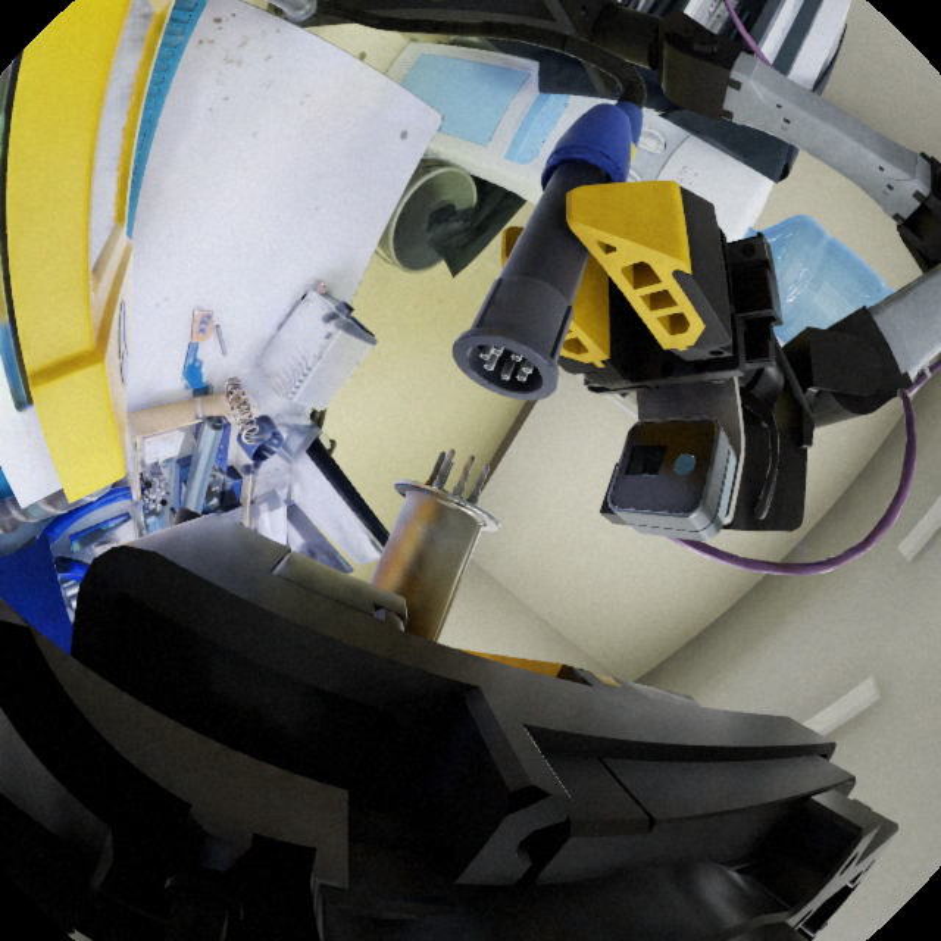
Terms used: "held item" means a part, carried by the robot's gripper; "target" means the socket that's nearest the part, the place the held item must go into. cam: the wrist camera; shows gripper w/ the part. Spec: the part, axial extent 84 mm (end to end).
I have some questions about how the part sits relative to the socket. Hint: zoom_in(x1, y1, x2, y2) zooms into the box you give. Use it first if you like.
zoom_in(260, 300, 620, 660)
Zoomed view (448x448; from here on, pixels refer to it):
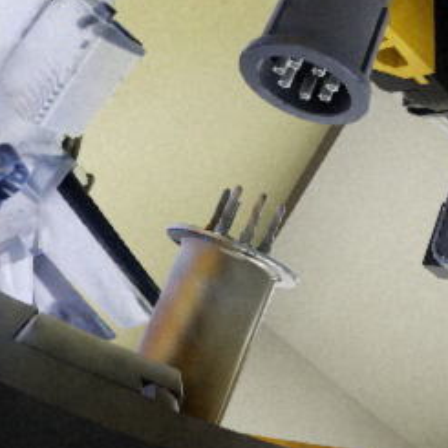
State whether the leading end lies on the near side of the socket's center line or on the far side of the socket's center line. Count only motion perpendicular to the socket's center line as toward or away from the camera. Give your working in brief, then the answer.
Leading end at [255, 200], socket at [302, 87]
Gap along the axis ≈ 25.2 mm
Pushed straight in, it lands at [297, 101]
Its miss has a component of 14.0 px to the far side
Scale that way ≈ 2.12 px/mm
Offset = 14.0 / 2.12 = 6.6 mm
Final answer: Far side
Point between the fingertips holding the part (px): [148, 440]
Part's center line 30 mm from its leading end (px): [200, 333]
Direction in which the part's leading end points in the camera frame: [0.36, -0.89, 0.28]
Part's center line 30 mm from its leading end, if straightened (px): [200, 333]
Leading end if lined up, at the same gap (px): [258, 191]
